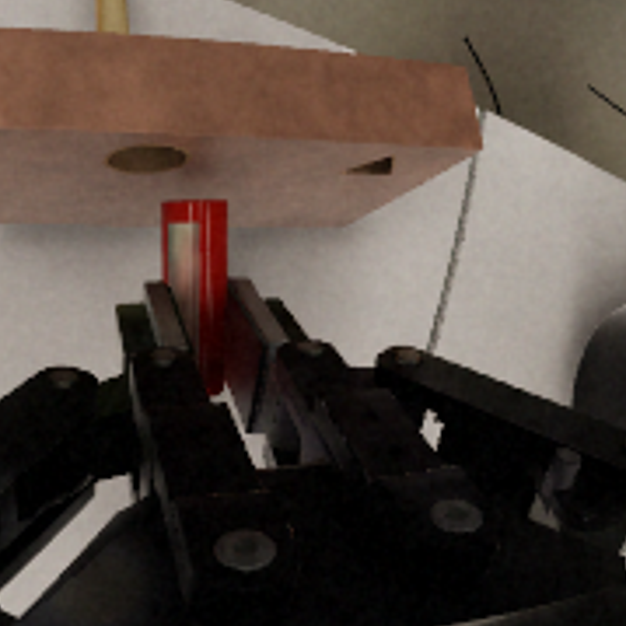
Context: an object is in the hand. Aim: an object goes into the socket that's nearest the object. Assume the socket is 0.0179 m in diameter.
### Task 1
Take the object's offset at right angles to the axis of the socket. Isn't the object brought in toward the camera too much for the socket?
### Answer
No
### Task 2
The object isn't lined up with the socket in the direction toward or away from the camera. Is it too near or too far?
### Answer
Too far
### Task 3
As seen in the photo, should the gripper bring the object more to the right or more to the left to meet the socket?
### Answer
It should bring it more to the left.
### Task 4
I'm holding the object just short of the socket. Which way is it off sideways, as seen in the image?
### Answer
Right.
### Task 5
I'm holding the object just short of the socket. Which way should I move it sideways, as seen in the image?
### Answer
Left.
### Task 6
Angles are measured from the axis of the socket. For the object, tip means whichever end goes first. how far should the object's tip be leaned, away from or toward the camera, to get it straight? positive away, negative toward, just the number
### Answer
+15.1°
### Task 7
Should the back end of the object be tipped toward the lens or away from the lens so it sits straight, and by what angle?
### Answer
Toward the lens, 15.1°
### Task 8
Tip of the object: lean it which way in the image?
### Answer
Left
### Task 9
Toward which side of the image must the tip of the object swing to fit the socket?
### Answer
Left
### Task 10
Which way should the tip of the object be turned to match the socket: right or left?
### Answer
Left
